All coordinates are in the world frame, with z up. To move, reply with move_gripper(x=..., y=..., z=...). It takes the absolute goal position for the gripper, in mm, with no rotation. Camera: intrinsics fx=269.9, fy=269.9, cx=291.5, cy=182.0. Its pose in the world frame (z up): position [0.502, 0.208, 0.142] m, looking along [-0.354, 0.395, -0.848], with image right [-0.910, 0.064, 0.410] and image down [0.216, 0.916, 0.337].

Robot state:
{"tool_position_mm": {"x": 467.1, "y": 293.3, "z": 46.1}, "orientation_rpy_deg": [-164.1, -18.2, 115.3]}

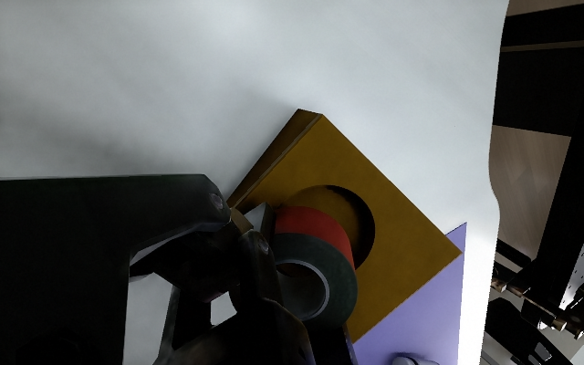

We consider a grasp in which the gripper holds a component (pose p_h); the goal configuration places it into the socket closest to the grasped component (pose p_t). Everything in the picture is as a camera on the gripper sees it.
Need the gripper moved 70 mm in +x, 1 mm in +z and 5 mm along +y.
move_gripper(x=537.1, y=298.3, z=47.1)
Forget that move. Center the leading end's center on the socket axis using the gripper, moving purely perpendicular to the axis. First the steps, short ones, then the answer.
Now at {"x": 467.1, "y": 293.3, "z": 46.1}
Move by {"x": -12.3, "y": -5.9, "z": 4.3}
x: 467.1 - 12.3 = 454.8
y: 293.3 - 5.9 = 287.4
z: 46.1 + 4.3 = 50.4
=> move_gripper(x=454.8, y=287.4, z=50.4)
